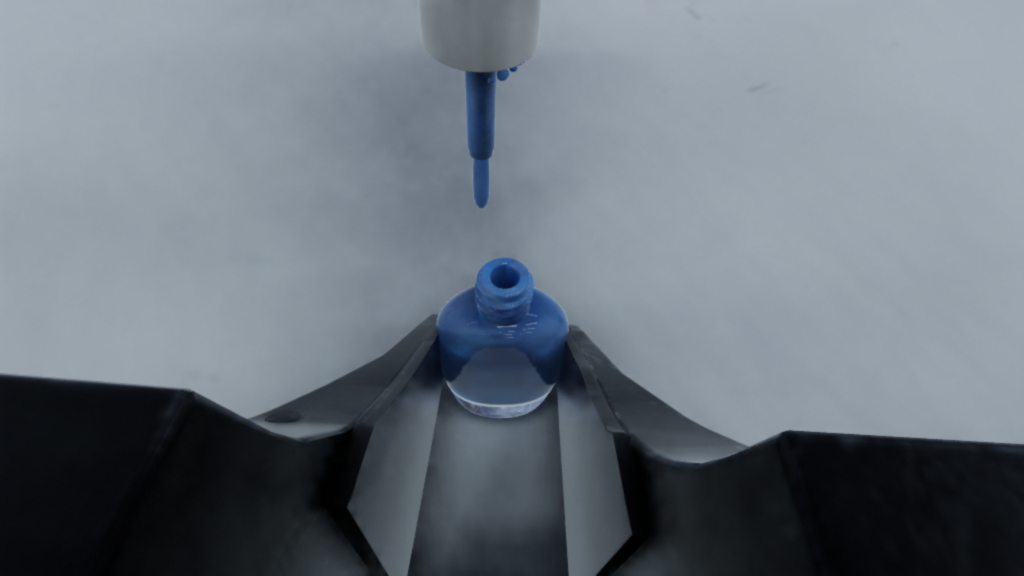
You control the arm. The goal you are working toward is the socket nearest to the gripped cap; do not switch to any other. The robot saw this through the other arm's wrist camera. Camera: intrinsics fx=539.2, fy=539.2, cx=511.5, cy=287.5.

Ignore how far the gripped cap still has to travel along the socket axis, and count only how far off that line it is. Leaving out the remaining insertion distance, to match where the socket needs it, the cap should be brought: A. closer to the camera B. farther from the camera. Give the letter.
A
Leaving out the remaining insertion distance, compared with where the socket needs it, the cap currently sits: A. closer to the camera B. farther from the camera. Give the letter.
B
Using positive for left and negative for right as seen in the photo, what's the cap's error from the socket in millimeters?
+5.1 mm
